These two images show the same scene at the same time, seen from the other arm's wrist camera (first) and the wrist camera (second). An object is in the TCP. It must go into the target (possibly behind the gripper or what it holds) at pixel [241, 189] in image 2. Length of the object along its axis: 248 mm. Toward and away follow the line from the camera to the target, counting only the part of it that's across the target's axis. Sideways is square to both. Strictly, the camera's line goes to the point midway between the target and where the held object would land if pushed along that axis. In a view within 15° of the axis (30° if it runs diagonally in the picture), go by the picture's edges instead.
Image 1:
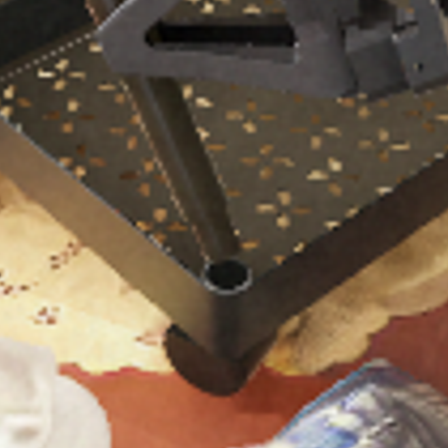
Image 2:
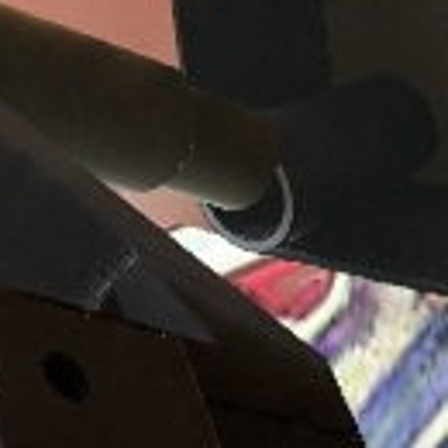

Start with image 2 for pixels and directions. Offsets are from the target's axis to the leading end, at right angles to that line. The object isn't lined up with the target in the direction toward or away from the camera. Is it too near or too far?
Too near
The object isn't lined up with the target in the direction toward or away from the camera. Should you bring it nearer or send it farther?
Farther
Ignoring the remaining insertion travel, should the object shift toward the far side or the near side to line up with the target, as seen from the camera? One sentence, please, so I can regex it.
It should shift toward the far side.
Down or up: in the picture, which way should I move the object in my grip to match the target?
down
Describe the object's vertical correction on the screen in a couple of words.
Move it down
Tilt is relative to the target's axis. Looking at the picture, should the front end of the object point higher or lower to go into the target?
higher
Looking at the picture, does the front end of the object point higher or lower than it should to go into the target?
lower
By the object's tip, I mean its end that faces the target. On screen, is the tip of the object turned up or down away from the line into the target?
down
